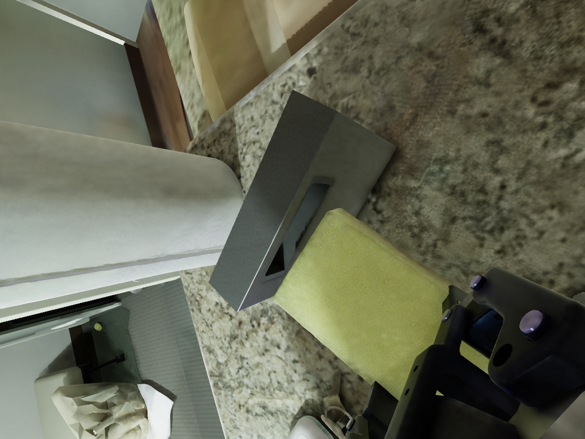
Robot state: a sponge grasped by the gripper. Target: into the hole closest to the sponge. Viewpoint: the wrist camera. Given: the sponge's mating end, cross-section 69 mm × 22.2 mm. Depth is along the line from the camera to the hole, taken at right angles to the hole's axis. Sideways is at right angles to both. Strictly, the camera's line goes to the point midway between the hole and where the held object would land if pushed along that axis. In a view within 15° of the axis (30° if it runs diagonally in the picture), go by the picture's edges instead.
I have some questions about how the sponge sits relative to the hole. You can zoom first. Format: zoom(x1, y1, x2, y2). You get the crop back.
zoom(230, 130, 500, 400)
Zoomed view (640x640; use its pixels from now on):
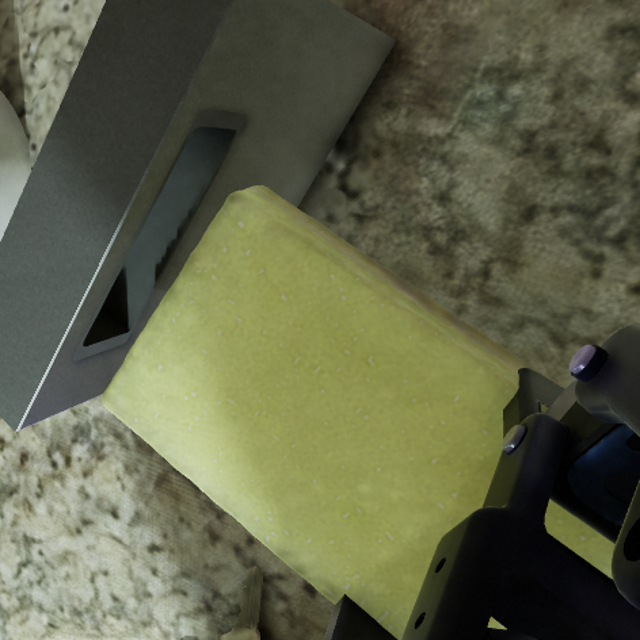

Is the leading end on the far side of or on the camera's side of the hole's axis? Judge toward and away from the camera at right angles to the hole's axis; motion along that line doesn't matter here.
camera's side

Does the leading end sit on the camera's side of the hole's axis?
yes

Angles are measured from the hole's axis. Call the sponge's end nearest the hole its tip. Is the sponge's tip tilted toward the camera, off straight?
Yes.

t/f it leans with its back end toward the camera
false
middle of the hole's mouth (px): [158, 240]
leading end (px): [174, 292]
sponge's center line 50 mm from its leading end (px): [337, 418]
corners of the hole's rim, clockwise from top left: [194, 125], [237, 129], [129, 332], [80, 348]
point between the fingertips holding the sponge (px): [467, 495]
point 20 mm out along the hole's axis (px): [213, 282]
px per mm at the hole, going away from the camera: 1.5
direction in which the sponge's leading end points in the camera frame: [-0.77, -0.57, 0.30]
